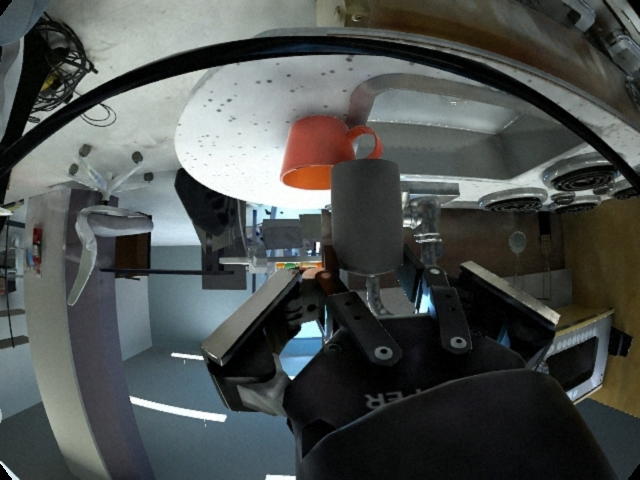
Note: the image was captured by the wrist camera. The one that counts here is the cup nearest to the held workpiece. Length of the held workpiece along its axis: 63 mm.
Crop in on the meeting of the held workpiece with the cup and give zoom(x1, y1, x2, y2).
zoom(260, 90, 530, 360)
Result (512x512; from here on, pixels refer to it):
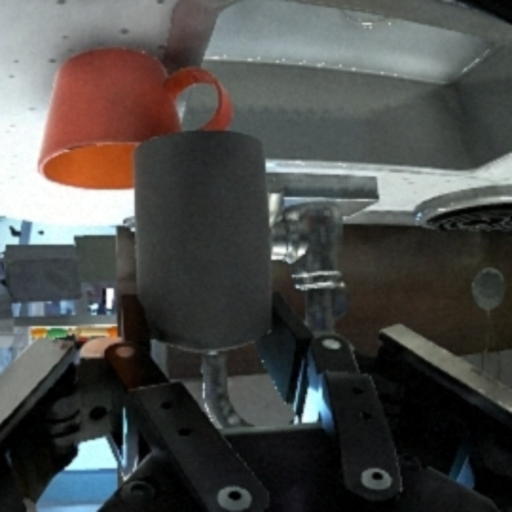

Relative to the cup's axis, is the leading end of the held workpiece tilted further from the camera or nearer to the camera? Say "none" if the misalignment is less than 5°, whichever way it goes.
none

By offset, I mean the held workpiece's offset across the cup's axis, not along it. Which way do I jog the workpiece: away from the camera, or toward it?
away

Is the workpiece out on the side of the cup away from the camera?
No
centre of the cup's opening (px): [114, 170]
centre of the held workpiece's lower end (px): [198, 150]
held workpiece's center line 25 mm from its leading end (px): [202, 225]
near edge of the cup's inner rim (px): [106, 144]
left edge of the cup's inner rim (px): [44, 174]
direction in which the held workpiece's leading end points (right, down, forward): [-0.03, -1.00, 0.03]
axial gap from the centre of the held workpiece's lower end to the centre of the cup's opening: 3.4 mm
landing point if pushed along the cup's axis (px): [197, 140]
